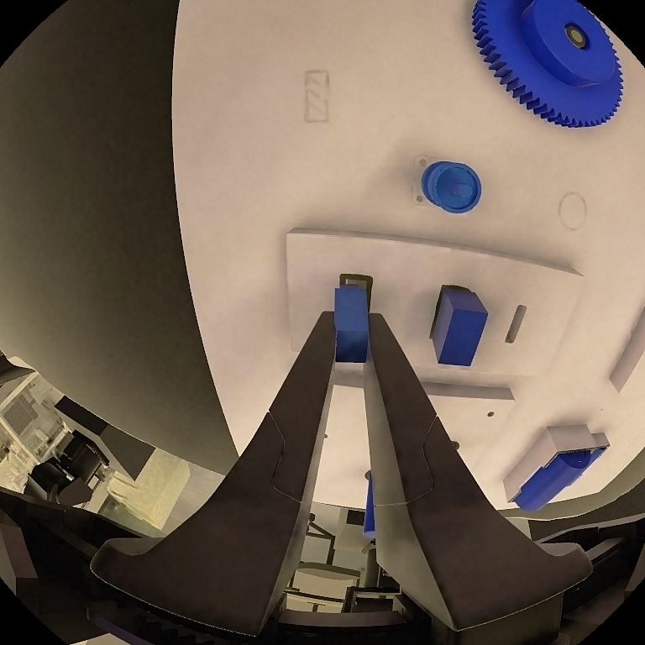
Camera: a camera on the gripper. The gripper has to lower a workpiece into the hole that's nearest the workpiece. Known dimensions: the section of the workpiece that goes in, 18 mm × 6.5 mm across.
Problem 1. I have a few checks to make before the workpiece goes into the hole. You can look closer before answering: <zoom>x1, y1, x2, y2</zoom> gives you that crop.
<zoom>290, 240, 430, 380</zoom>
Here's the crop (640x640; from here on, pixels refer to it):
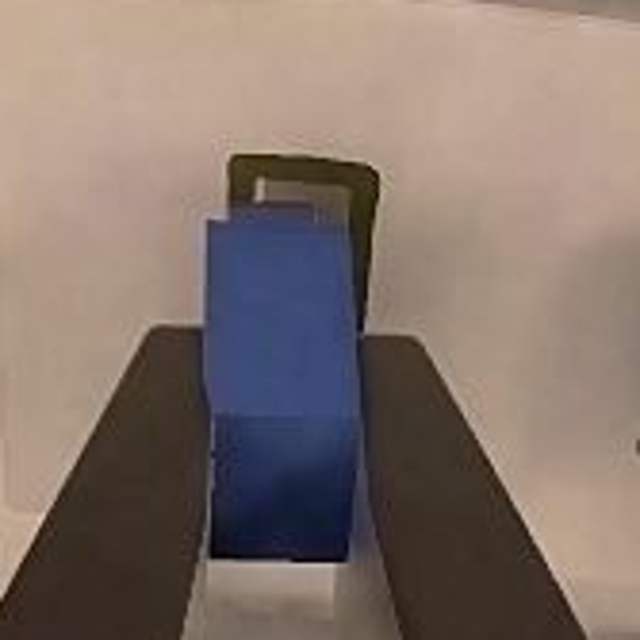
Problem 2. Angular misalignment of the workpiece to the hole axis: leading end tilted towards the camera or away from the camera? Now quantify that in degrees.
away, 7 deg
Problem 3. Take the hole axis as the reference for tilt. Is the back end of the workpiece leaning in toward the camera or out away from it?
toward
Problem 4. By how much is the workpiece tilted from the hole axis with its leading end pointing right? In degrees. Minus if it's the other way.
-6
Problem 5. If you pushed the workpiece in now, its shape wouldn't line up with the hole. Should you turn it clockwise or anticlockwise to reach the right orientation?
Turn it clockwise.
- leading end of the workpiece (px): (267, 314)
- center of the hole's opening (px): (294, 296)
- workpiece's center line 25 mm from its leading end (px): (280, 478)
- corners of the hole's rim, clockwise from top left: (254, 177), (353, 186), (331, 405), (241, 395)
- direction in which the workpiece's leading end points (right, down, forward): [0.05, -0.42, 0.90]
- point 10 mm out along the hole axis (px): (283, 359)
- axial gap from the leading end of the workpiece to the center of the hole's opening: 4.3 mm
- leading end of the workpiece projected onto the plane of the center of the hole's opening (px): (273, 289)
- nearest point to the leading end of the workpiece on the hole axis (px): (290, 322)
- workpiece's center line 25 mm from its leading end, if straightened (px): (224, 512)
